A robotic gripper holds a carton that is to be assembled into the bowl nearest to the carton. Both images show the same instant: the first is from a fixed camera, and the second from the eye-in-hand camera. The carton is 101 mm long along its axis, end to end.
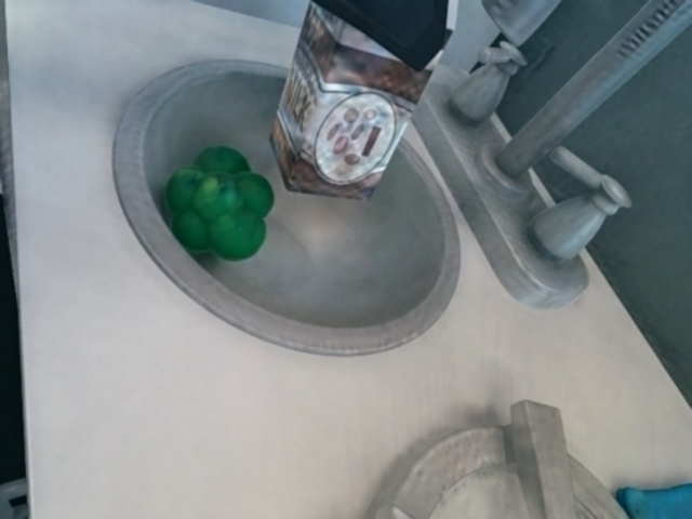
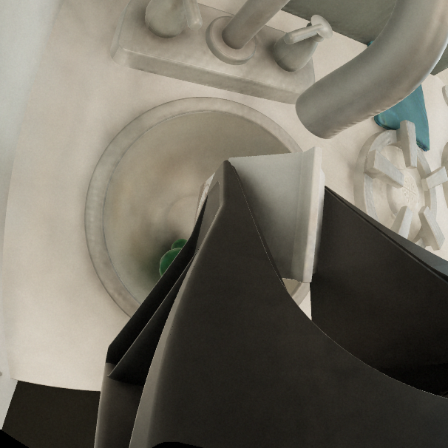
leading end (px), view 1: [318, 169]
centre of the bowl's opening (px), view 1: [314, 182]
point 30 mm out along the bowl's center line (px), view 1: [345, 132]
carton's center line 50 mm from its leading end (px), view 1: [362, 56]
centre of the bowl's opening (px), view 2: [226, 221]
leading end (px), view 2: [228, 221]
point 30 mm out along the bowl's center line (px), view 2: [251, 219]
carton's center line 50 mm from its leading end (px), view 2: [255, 219]
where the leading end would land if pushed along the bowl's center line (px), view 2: [223, 222]
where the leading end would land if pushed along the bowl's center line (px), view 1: [312, 179]
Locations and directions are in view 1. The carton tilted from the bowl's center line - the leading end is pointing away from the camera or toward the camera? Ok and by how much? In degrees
toward, 9.0°
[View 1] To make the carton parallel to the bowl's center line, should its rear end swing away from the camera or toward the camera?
toward
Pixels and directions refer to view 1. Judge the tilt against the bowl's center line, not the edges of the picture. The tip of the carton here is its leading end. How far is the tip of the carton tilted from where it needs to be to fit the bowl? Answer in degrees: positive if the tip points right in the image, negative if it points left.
+8.8°
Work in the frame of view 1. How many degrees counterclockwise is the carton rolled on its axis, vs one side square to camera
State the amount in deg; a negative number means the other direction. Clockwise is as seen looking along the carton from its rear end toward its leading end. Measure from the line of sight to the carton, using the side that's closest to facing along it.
26.5
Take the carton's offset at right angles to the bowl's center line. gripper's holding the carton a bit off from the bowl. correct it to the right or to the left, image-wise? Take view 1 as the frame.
to the right
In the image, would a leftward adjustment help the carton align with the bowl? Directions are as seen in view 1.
No
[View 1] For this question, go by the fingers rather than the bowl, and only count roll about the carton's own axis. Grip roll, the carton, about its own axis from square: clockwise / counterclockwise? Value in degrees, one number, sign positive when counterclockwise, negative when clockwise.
3.4
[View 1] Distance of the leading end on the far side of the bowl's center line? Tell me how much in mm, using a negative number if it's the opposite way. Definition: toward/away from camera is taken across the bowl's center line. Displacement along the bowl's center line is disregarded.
1
